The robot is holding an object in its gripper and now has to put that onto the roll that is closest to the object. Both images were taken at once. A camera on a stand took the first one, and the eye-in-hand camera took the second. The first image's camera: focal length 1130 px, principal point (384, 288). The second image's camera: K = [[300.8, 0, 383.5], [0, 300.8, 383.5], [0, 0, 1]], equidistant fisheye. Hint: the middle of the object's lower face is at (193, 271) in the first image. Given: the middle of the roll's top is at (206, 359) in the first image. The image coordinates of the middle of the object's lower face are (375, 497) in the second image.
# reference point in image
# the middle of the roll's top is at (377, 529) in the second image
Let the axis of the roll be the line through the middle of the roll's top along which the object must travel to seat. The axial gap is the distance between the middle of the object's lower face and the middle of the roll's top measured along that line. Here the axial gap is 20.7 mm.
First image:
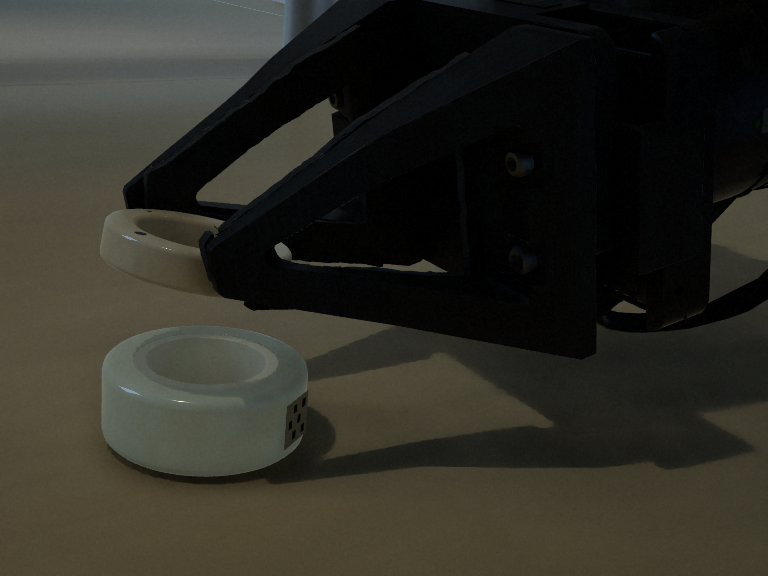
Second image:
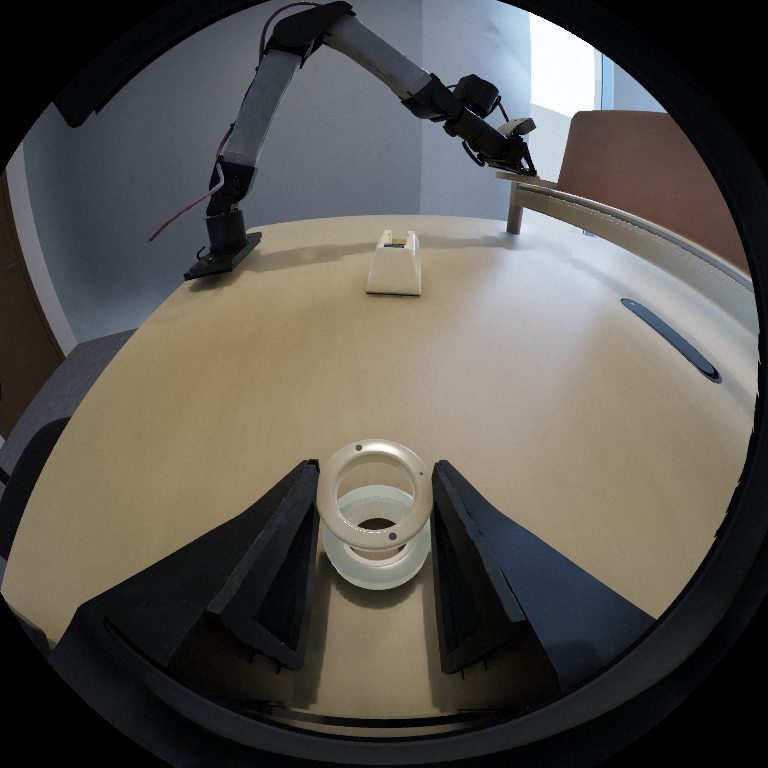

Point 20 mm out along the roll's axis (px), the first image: (210, 271)
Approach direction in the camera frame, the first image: [-0.09, 0.94, 0.32]
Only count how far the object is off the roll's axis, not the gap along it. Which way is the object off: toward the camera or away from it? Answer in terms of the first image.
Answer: Toward the camera, 2 mm.
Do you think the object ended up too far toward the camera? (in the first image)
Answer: Yes
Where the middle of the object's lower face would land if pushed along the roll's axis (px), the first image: (190, 362)
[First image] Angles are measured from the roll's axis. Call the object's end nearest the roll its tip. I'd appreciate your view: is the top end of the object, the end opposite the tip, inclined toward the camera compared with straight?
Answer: No
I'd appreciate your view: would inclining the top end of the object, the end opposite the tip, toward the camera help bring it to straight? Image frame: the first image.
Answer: Yes
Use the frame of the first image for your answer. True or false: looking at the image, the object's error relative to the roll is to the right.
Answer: False
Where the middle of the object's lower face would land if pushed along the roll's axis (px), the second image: (376, 521)
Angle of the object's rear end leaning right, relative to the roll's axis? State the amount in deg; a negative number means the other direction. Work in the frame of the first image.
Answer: +9
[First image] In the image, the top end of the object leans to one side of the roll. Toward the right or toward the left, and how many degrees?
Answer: Toward the right, 9°
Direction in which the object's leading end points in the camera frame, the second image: [-0.01, 0.64, 0.77]
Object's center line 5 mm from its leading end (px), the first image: (198, 248)
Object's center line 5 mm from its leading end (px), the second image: (374, 493)
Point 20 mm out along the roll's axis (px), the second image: (375, 508)
